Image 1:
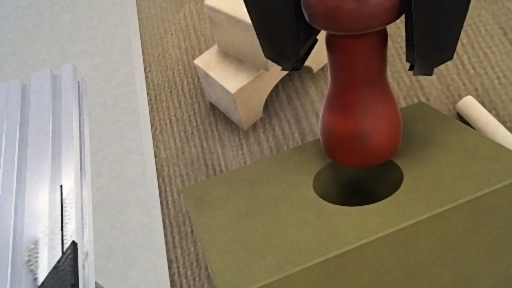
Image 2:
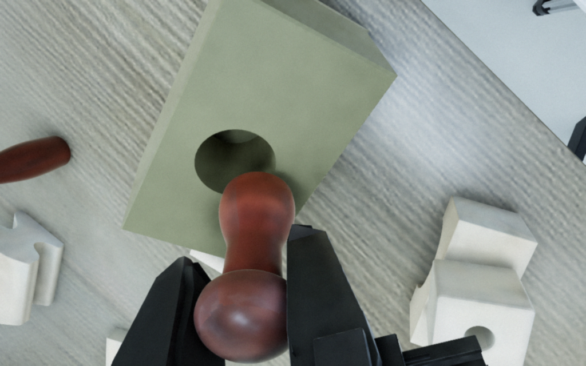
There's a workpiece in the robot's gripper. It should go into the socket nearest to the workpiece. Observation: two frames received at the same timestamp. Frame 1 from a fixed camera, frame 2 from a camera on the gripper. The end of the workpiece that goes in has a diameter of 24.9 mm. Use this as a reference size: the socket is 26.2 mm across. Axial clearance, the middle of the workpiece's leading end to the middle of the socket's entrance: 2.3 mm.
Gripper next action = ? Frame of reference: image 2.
Swing the workpiece's rear end 5° right, pivoting on its leading end. Move the workpiece 6.8 mm left and 13.0 mm to the near side. Then guide it straight in.
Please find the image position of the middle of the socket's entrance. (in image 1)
[357, 178]
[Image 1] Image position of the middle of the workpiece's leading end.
[360, 145]
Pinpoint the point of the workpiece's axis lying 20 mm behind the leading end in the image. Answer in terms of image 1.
[358, 89]
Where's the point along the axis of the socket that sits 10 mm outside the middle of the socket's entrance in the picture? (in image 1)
[352, 149]
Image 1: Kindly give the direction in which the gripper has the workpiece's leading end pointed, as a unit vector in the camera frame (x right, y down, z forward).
[0.15, 0.83, 0.54]
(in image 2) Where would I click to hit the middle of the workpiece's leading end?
[258, 198]
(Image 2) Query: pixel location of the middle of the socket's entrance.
[235, 164]
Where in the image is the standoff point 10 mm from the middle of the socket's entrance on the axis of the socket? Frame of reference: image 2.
[236, 183]
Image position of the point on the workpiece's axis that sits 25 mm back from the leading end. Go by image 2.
[254, 252]
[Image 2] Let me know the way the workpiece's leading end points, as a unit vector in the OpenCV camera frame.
[-0.02, -0.61, 0.79]
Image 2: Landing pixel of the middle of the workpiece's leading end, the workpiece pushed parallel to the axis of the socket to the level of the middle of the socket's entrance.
[257, 194]
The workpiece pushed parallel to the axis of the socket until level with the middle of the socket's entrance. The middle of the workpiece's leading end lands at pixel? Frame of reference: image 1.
[361, 151]
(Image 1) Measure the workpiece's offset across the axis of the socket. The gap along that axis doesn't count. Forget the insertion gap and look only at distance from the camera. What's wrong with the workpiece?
Too far from the camera.
